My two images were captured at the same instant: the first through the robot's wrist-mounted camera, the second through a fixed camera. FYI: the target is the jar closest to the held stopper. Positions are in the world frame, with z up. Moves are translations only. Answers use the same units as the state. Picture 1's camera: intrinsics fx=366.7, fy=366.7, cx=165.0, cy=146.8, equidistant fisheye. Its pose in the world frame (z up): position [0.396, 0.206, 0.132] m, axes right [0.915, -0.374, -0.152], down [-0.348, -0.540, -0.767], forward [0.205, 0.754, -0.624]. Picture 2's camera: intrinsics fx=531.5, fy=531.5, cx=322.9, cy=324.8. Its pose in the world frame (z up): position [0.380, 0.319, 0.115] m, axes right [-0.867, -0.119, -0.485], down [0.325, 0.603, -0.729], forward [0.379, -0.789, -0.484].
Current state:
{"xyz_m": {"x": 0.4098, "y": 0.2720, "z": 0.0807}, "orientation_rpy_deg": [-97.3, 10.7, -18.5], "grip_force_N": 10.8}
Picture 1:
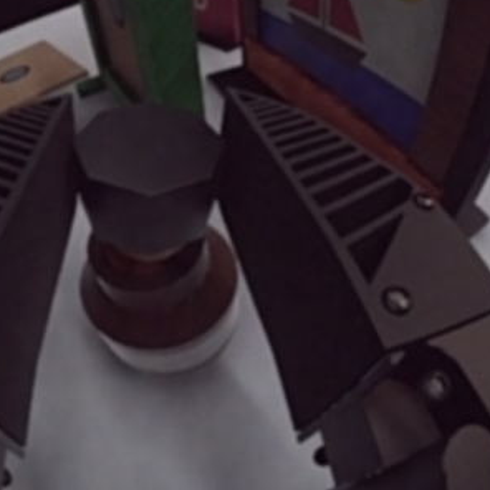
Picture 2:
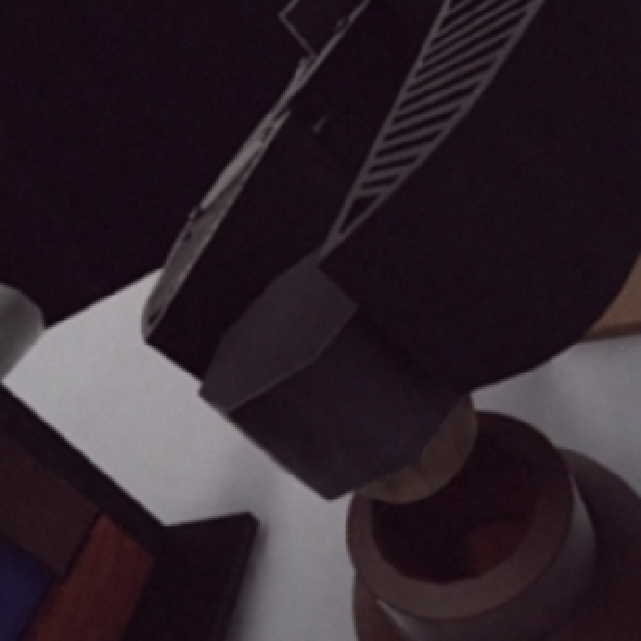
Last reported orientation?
[-97.3, 10.7, -18.5]
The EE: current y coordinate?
0.2720
